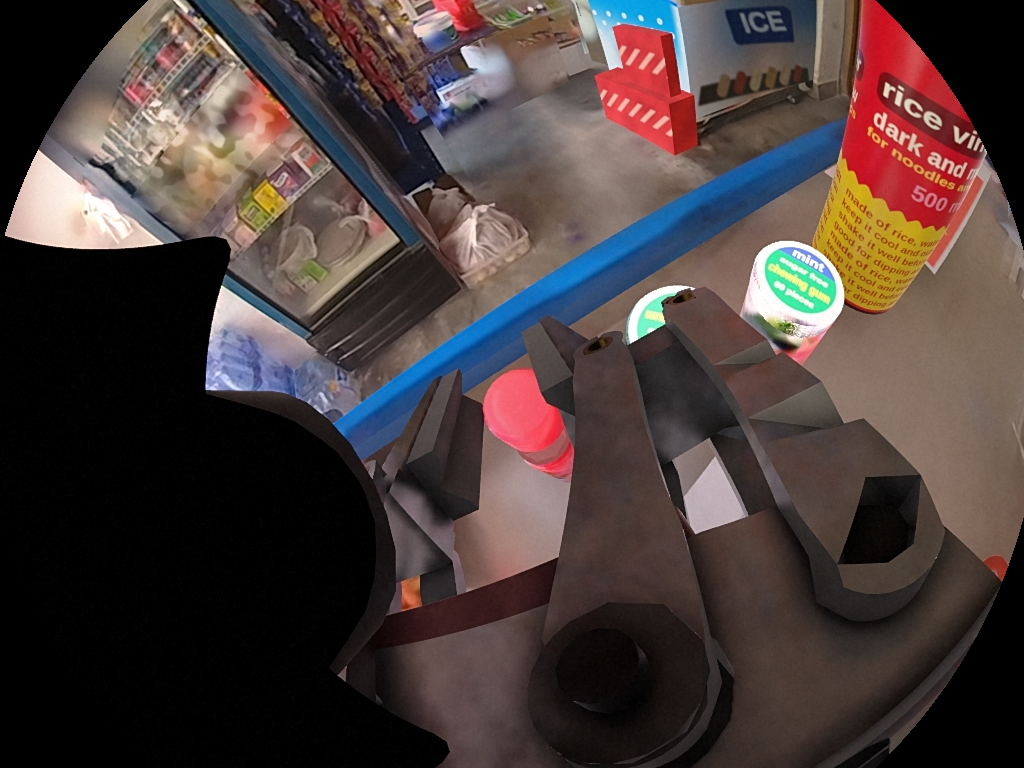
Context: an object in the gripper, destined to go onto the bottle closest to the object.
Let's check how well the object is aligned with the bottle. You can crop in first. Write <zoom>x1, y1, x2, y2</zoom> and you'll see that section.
<zoom>460, 340, 600, 480</zoom>
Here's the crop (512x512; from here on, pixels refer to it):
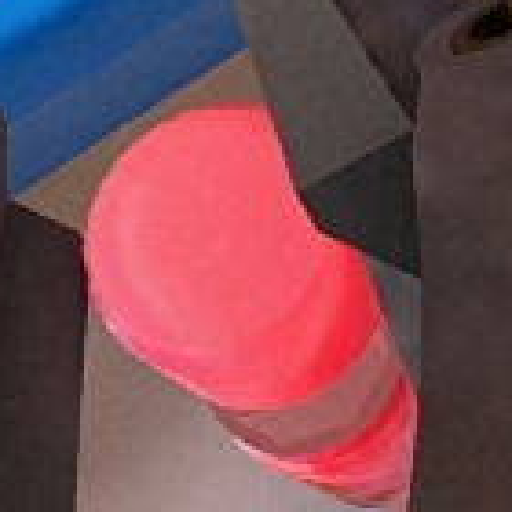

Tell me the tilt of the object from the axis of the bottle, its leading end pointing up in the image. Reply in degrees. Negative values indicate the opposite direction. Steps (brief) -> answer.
Leading end at (262, 282)
20 mm back along its center line: (204, 222)
If it were straight, that would be at (197, 225)
The difference has a component of 1.9 px up in the image
At about 9.63 px/mm, that's 1.9 / 9.63 = 0.2 mm
Its back end leans asin(0.2 / 20) = 1° that way, so its leading end points down in the image
Answer: -1

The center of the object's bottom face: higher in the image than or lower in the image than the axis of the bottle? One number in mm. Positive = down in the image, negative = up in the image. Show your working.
Leading end at (262, 282), bottle at (251, 315)
Gap along the axis ≈ 3.1 mm
Pushed straight on, it lands at (271, 290)
Its miss has a component of 23.0 px up in the image
Scale that way ≈ 8.47 px/mm
Offset = 23.0 / 8.47 = 2.7 mm
Answer: -2.7

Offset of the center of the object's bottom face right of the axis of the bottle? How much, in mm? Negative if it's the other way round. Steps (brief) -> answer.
Leading end at (262, 282), bottle at (251, 315)
Gap along the axis ≈ 3.1 mm
Pushed straight on, it lands at (271, 290)
Its miss has a component of 20.4 px right
Scale that way ≈ 8.45 px/mm
Offset = 20.4 / 8.45 = 2.4 mm
Answer: +2.4

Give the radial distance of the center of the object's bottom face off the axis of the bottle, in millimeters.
3.6 mm
